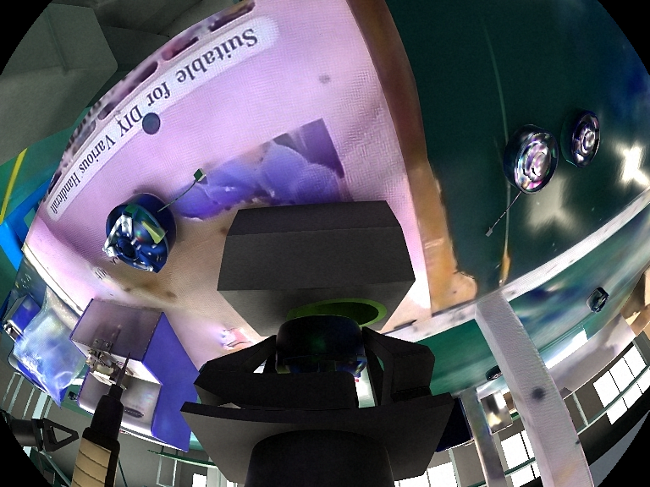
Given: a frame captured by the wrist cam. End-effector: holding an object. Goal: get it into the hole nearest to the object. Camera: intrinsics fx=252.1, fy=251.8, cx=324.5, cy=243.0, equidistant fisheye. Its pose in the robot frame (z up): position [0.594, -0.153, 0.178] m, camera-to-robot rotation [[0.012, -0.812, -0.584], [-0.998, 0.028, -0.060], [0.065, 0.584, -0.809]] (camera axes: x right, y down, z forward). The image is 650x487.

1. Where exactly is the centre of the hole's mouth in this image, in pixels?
[336, 317]
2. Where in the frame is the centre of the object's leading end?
[319, 325]
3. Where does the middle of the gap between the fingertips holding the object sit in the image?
[319, 338]
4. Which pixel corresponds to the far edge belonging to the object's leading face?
[320, 334]
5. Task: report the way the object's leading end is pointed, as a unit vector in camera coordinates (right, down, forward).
[-0.06, -0.83, 0.56]
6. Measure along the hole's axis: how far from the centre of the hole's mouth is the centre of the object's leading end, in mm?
7 mm
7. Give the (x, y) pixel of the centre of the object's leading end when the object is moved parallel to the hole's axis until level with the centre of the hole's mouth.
[318, 315]
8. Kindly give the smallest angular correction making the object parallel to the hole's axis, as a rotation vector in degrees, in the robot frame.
[0, 1, 0]
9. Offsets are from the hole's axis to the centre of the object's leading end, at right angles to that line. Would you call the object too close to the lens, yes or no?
Yes
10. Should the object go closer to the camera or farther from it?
Farther
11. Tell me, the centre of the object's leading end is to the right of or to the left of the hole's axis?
Left
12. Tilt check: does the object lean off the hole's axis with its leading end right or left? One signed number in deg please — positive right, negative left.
0
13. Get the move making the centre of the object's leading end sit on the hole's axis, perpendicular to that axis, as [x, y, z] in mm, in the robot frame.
[-6.5, -14.1, -2.3]
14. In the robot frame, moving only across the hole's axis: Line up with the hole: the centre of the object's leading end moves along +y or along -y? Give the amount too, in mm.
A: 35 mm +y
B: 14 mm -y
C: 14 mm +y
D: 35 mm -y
B
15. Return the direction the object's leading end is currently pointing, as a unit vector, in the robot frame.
[0.34, 0.00, -0.94]
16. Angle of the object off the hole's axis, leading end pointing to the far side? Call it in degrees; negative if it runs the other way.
-1
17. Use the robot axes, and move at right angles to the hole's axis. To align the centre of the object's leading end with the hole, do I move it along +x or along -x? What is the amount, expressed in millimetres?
Unclear from this view: somewhere between 13 mm -x and 1 mm -x. A closer look or another angle would help.
